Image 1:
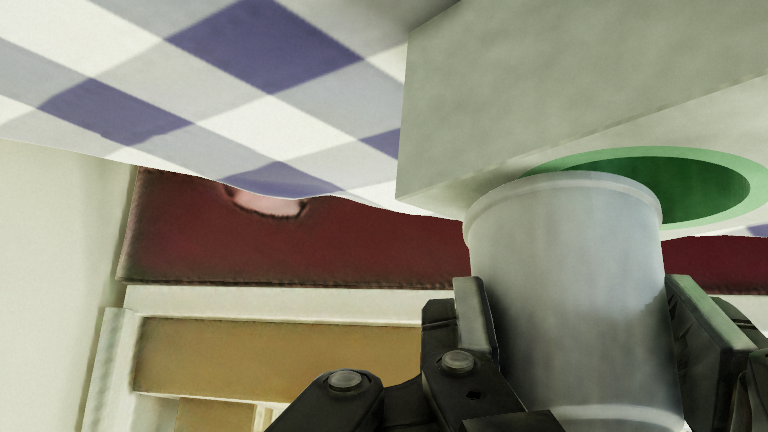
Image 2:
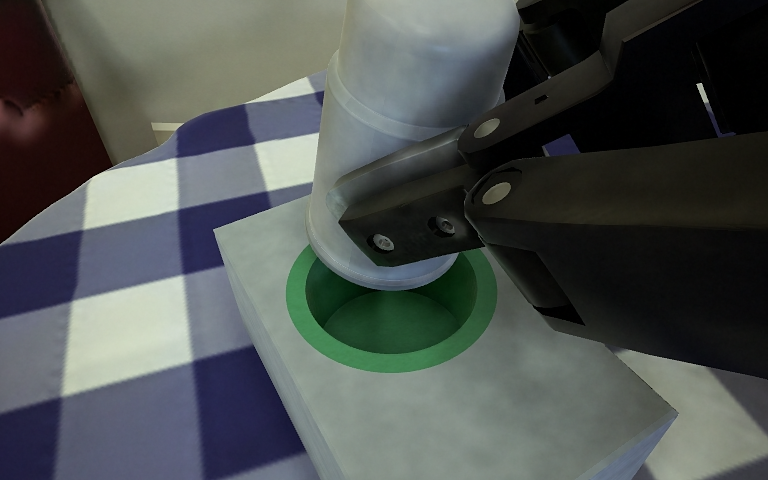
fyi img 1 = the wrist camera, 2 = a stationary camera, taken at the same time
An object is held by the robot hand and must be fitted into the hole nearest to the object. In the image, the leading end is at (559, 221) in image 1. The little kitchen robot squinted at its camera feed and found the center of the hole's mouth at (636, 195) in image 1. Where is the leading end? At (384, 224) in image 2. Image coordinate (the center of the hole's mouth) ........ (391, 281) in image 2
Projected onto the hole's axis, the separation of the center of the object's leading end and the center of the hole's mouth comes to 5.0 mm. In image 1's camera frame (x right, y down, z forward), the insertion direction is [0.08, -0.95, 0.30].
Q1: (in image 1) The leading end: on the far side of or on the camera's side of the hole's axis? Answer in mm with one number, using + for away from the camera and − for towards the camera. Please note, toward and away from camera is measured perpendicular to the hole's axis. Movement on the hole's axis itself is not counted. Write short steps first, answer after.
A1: Image 1: leading end at (559, 221), hole at (636, 195)
Image 2: leading end at (384, 224), hole at (391, 281)
Let g be the gap along the axis, d the offset away from image 1's camera, and s the offset to the right in image 1
s ≈ -17.1 mm
In image 1 it looks 5.7 mm out along the axis: 0.94 g + 0.33 d + 0.02 s = 5.7
In image 2 it looks -1.7 mm across the axis (right is positive): -0.99 d - 0.13 s = -1.7
Solving: g = 5.0 mm, d = 4.0 mm
Answer: 4.0
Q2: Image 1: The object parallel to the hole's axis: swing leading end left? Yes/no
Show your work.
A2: Leading end at (559, 221)
30 mm back along its center line: (572, 344)
If it were straight, that would be at (557, 351)
The difference has a component of 16.4 px right
At about 4.73 px/mm, that's 16.4 / 4.73 = 3.5 mm
Its tail end leans asin(3.5 / 30) = 7° that way, so its leading end points left
Answer: no
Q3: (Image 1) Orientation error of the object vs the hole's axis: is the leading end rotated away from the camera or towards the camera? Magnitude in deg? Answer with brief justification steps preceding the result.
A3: If it were straight, the object would be seen about 72° from end-on
It's seen about 62° from end-on
Its tail end leans 72 - 62 = 10° towards the camera, so its leading end points away from the camera
Answer: away, 10°
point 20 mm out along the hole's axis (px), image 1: (638, 282)
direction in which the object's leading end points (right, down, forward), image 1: [0.02, -0.87, 0.49]
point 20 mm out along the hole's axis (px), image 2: (390, 226)
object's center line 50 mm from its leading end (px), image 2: (419, 73)
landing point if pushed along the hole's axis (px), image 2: (384, 237)
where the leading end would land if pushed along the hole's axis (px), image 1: (559, 201)
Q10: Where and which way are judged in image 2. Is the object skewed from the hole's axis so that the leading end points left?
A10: yes
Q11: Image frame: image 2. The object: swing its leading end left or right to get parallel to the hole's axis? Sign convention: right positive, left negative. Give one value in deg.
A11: 10
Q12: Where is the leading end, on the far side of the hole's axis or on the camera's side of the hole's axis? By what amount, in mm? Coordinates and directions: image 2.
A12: far side, 17.5 mm
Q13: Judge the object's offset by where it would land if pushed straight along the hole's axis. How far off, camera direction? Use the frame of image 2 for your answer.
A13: 17.5 mm too far from the camera.
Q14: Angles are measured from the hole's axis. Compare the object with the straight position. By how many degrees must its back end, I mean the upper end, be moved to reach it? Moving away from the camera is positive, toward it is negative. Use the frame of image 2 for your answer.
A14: +8°
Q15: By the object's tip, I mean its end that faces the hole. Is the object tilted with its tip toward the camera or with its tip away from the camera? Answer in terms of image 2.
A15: It's tilted 8° with its tip away from the camera.
